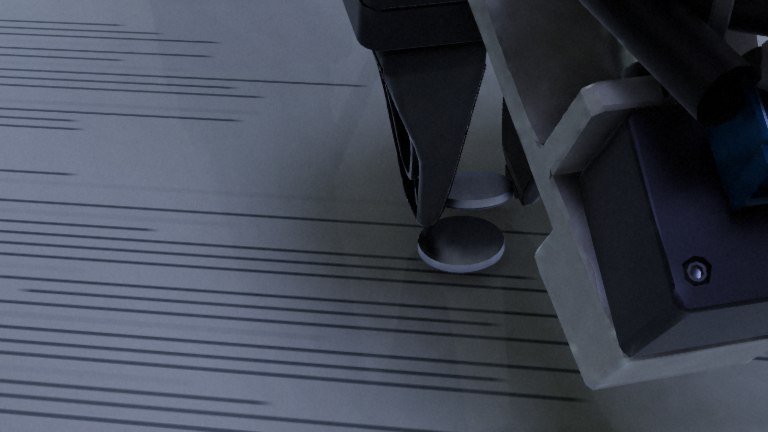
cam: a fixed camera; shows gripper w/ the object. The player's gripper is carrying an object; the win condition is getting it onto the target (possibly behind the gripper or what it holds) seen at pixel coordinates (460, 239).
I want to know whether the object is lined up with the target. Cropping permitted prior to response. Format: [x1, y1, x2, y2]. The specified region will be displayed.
[370, 130, 540, 300]
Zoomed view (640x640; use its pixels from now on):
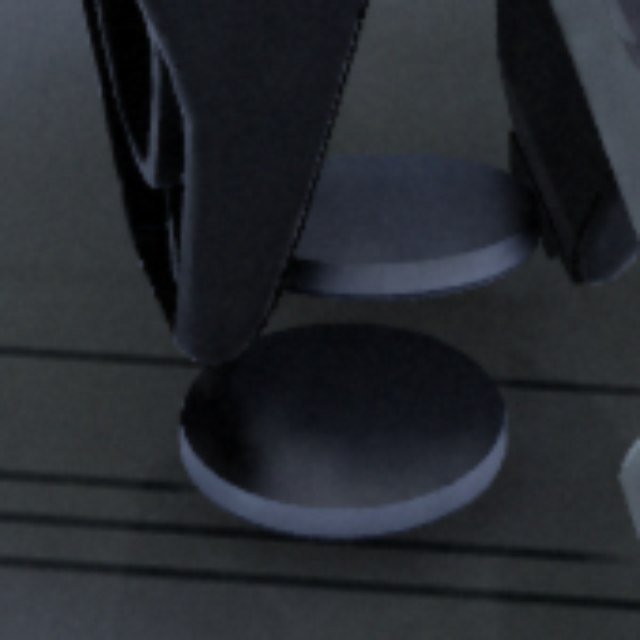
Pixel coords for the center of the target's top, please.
(342, 412)
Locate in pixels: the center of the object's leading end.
(380, 253)
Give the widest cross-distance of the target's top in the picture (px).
329 px
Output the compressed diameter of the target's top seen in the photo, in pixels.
191 px
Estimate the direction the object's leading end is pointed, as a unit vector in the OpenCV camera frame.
[0.05, 0.93, 0.37]
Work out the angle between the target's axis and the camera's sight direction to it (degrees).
54°
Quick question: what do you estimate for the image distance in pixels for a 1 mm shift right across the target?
16.5
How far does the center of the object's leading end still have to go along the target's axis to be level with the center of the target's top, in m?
0.0037 m
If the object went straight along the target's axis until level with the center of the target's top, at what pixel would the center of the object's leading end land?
(381, 302)
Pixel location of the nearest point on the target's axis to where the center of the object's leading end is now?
(341, 361)
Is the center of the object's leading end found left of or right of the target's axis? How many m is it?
right, 0.0025 m
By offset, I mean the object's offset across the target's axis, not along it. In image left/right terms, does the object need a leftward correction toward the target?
Yes
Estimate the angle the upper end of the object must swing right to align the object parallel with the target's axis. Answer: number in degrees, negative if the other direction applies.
1
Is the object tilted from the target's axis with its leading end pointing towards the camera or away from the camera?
towards
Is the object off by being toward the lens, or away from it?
Away from the lens, 11.7 mm.
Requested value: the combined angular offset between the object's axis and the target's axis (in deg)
13°
